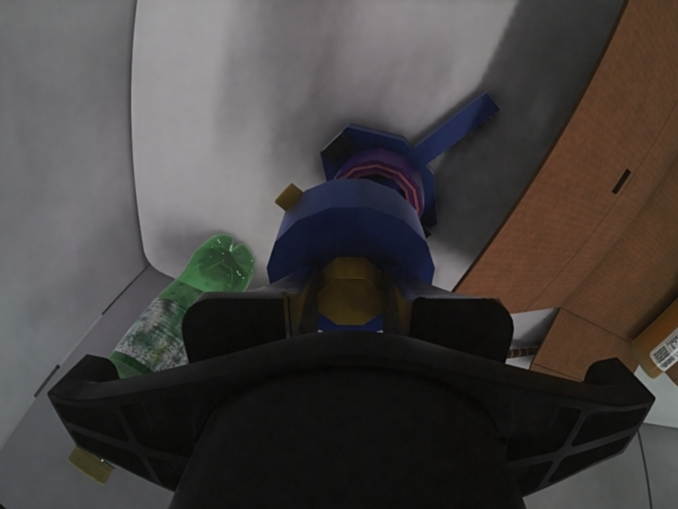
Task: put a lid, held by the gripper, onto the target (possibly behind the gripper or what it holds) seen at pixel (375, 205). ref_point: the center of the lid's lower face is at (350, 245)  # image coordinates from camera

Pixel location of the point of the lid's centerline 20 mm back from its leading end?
(350, 271)

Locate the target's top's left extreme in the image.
(328, 190)

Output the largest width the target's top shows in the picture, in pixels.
96

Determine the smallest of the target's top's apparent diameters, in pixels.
83

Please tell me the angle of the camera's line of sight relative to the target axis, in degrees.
29

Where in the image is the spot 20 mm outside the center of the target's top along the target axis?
(370, 221)

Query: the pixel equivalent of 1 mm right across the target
1.5

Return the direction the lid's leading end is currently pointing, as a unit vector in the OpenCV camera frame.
[0.03, -0.59, 0.81]

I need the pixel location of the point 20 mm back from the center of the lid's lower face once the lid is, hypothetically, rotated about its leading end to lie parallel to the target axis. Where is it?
(341, 271)

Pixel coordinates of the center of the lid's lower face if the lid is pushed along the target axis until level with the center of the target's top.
(370, 192)

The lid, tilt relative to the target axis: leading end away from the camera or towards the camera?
away

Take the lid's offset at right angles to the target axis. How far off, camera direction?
8 mm too close to the camera.

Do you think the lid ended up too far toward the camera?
Yes

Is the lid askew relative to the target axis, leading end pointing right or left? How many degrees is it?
11° left

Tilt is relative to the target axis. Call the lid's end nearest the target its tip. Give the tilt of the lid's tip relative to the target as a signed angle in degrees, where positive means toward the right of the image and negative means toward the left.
-11°
